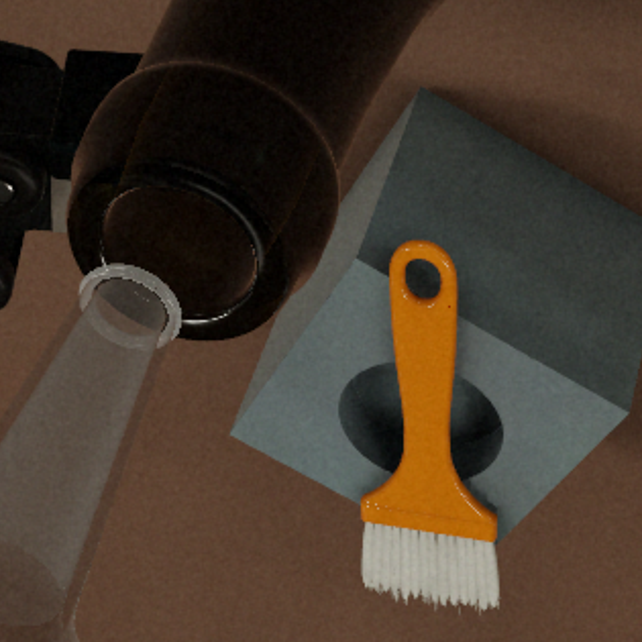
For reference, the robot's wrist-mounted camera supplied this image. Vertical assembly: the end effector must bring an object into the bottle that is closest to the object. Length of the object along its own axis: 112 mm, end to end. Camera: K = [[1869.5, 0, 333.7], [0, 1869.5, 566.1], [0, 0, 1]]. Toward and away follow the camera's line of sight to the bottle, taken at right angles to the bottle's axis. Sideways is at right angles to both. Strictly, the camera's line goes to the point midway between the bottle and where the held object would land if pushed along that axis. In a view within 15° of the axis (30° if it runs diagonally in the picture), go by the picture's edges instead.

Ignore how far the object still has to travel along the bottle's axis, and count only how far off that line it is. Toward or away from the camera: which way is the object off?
Toward the camera

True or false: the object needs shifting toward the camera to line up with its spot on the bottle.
False

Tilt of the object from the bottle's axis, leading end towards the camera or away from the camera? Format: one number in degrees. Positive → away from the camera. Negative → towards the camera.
0

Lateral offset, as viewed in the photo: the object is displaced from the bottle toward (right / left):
Left

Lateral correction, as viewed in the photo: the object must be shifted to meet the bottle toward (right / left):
Right

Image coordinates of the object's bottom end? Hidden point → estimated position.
(132, 302)

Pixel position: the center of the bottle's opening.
(176, 255)

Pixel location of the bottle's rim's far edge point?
(151, 307)

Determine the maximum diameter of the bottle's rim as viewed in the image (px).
168

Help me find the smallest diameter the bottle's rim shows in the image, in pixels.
118

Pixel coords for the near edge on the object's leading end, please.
(148, 268)

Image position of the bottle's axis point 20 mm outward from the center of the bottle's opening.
(123, 368)

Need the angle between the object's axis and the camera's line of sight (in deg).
47

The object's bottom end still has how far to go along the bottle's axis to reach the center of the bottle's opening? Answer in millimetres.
14 mm

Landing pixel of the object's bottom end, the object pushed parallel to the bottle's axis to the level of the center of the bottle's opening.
(170, 223)

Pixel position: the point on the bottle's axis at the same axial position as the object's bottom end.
(139, 334)

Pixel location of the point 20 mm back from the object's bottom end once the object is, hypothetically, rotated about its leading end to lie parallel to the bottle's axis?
(74, 424)

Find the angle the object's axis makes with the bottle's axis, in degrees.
1
